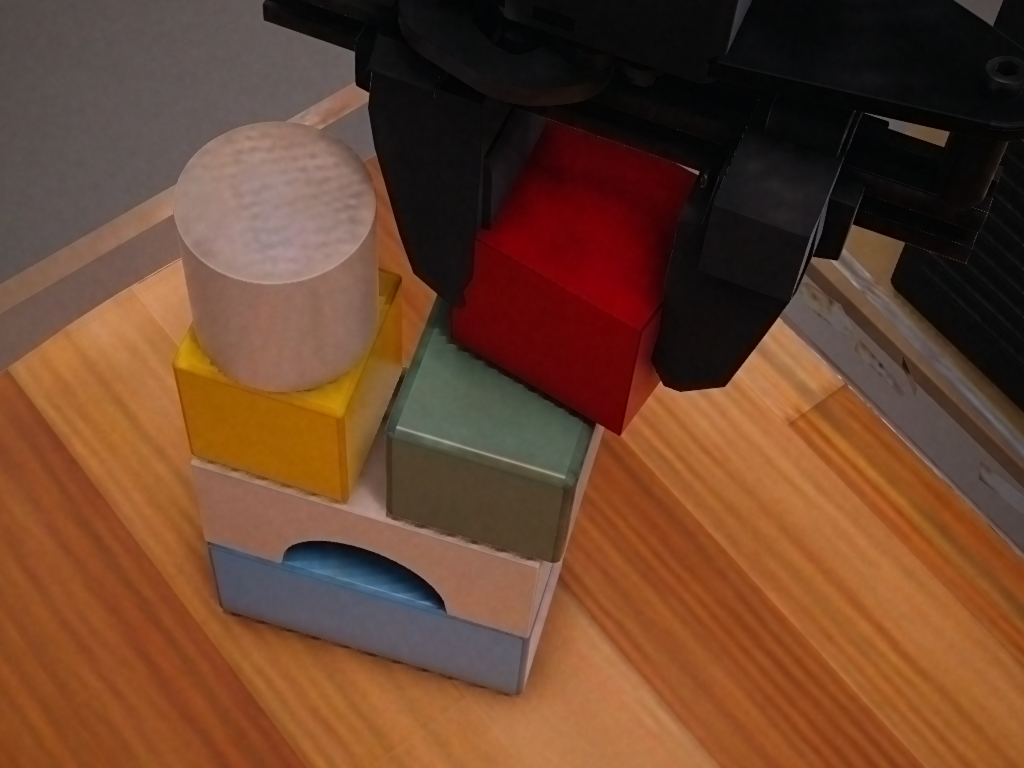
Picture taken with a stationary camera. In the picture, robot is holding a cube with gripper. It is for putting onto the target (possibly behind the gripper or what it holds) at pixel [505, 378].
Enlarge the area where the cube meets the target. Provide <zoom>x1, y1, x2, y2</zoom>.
<zoom>200, 0, 780, 580</zoom>
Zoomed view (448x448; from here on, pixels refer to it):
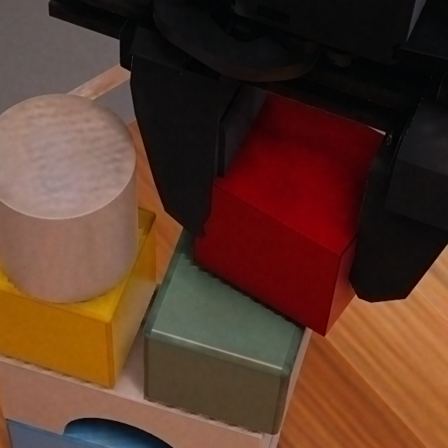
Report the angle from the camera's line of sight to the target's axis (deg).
31.5
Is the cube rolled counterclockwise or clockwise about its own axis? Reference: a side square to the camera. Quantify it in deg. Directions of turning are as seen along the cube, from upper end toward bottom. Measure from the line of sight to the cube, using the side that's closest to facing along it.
25.1 degrees clockwise
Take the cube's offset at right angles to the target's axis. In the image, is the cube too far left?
No
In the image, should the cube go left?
Yes
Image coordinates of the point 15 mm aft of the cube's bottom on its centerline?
(302, 206)
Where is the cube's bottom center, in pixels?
(296, 249)
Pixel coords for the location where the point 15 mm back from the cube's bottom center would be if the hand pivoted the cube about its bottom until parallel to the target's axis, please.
(302, 207)
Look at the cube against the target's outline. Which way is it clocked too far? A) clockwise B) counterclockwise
A
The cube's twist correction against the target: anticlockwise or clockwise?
The twist correction is anticlockwise.
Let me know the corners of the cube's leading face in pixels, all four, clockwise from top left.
(269, 168), (397, 238), (324, 337), (193, 261)
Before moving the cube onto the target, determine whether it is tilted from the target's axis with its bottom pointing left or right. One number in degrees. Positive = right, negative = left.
0.3
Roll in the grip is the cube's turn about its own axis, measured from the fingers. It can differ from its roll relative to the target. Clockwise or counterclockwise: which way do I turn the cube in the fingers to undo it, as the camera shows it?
counterclockwise
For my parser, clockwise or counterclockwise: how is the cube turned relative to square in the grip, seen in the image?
clockwise
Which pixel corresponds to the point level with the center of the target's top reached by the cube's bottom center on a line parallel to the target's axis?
(295, 254)
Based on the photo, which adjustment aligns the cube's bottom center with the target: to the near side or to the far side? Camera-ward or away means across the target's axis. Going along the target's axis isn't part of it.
Near side
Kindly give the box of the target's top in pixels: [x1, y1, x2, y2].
[141, 215, 327, 374]
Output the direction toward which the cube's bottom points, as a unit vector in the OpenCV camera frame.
[-0.05, 0.53, 0.85]
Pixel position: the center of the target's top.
(236, 292)
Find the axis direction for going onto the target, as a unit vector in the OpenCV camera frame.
[-0.05, 0.52, 0.85]
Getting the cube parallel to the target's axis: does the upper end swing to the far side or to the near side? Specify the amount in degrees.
0.5 degrees to the near side
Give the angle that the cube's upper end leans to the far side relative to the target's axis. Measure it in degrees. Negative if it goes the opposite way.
0.5
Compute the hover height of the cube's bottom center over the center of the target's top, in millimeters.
1.5
